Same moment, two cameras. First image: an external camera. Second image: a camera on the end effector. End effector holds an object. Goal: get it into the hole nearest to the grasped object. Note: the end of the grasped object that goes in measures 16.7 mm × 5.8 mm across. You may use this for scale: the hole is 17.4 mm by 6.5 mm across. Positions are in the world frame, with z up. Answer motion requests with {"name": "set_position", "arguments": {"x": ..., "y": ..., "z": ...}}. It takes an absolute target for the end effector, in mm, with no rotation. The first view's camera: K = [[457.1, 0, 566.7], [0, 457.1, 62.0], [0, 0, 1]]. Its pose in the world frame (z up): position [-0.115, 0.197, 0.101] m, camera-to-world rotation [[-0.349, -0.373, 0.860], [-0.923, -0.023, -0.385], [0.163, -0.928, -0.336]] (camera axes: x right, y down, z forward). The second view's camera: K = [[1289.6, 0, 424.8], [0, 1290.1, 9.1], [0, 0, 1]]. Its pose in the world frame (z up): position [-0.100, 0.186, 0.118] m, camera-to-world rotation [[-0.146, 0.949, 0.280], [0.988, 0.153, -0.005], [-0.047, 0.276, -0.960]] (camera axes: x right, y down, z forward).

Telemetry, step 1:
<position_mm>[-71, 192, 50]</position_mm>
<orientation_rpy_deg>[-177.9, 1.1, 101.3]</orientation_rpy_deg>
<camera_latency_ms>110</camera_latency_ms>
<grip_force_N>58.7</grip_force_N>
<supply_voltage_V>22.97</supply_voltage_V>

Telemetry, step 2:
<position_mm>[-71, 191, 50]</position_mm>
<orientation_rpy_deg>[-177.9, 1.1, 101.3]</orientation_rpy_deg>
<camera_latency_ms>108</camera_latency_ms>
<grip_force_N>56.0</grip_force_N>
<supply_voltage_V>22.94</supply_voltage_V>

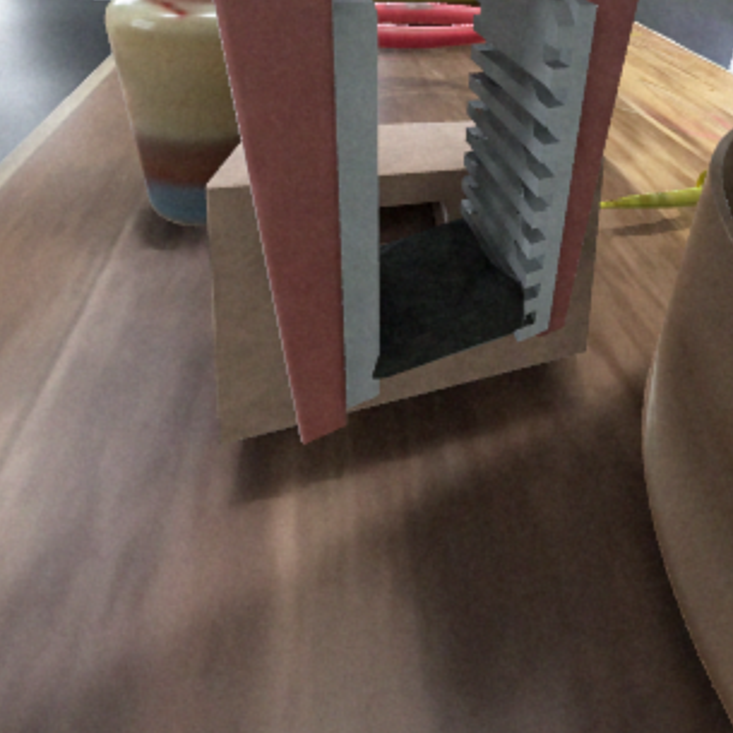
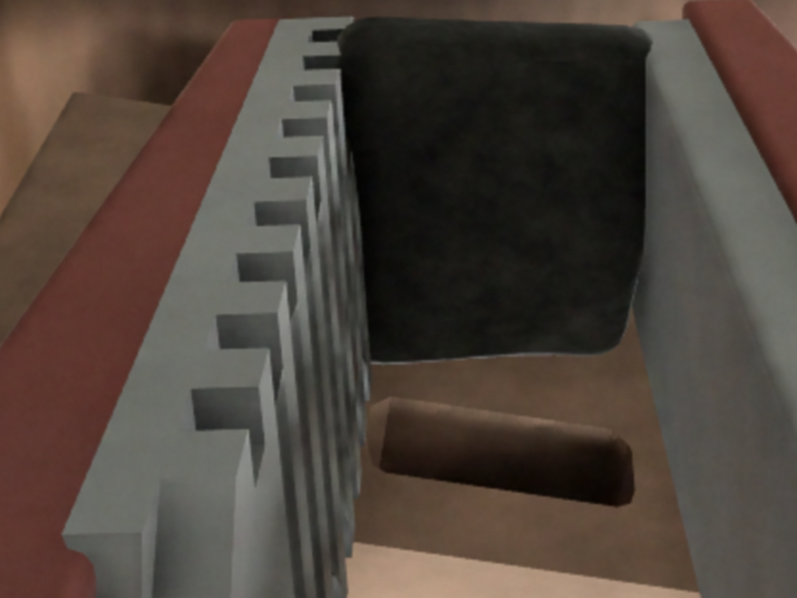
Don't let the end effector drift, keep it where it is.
{"name": "set_position", "arguments": {"x": -71, "y": 191, "z": 50}}
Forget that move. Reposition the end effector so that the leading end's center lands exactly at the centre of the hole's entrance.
{"name": "set_position", "arguments": {"x": -61, "y": 193, "z": 45}}
